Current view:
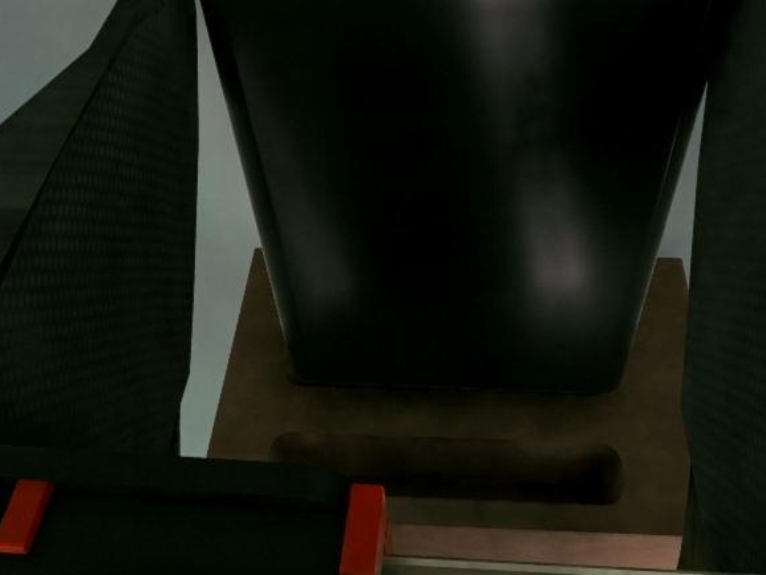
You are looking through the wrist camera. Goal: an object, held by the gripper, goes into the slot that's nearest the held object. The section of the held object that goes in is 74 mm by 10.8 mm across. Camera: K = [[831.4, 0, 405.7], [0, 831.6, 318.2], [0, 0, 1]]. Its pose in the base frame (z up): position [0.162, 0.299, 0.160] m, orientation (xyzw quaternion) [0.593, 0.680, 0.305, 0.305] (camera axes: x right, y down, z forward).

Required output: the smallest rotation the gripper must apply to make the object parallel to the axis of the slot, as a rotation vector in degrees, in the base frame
[0, 0, -1]

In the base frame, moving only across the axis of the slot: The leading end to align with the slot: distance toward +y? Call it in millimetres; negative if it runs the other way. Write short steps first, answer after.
Move to the right ≈ -1.9 mm, along [-0.13, 0.99, 0.01]
Move further from the camera ≈ 7.4 mm, along [0.00, 0.01, -1.00]
y: -1.9 × 0.99 + 7.4 × 0.01 = -1.8 mm
=> -1.8

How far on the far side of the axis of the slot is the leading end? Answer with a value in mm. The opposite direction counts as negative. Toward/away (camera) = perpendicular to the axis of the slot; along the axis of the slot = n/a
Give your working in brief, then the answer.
Leading end at (454, 375), slot at (446, 364)
Gap along the axis ≈ 6.2 mm
Pushed straight in, it lands at (453, 390)
Its miss has a component of 25.7 px nearer to the camera
Scale that way ≈ 3.46 px/mm
Offset = 25.7 / 3.46 = 7.4 mm
=> -7.4

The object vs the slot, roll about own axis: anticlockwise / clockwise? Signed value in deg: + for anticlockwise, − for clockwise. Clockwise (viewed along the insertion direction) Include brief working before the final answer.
Across its leading end, its midline runs from (299, 369) to (614, 381)
Matched to the slot, that would run from (298, 371) to (613, 379)
So it's rolled about 1° clockwise
=> -1

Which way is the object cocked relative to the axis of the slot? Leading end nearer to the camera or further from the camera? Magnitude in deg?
0 degrees

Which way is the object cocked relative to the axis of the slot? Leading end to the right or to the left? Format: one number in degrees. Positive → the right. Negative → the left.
1
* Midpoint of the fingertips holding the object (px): (456, 37)
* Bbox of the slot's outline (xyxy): [280, 335, 614, 396]
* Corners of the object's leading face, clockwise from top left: (302, 354), (612, 365), (615, 398), (296, 385)
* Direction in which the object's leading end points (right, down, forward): [0.04, 0.63, 0.78]
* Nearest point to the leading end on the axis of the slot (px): (446, 349)
